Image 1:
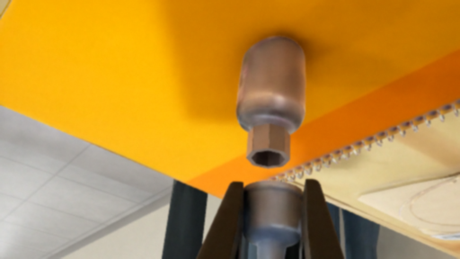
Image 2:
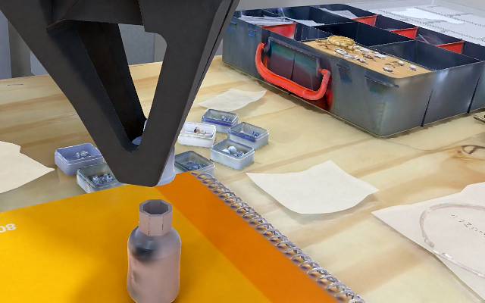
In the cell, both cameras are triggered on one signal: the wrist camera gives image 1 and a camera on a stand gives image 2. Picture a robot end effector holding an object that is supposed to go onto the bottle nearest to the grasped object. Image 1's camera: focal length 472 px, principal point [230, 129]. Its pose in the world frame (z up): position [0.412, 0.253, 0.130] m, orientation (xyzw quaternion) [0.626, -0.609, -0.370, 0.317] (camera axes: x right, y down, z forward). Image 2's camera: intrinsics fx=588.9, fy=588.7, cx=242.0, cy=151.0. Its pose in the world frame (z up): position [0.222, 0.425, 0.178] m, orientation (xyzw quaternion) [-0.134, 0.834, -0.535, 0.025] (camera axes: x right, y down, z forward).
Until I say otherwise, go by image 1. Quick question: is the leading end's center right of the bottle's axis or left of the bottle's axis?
right
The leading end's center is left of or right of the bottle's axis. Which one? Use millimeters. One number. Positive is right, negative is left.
+1.6
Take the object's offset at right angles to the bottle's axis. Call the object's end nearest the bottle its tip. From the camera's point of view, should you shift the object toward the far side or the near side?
The far side
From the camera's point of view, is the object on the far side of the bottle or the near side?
The near side
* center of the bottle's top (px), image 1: [267, 158]
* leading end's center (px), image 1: [272, 193]
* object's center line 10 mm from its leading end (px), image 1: [271, 227]
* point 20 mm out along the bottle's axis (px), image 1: [265, 223]
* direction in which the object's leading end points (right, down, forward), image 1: [0.08, -0.85, 0.52]
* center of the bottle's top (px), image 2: [155, 207]
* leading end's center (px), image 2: [151, 175]
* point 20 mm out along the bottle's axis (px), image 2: [158, 159]
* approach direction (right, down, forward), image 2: [-0.10, 0.90, 0.43]
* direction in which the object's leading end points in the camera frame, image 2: [-0.10, 0.90, 0.43]
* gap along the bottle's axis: 12.1 mm
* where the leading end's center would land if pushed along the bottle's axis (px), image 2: [150, 204]
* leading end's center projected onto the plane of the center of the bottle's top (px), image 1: [273, 154]
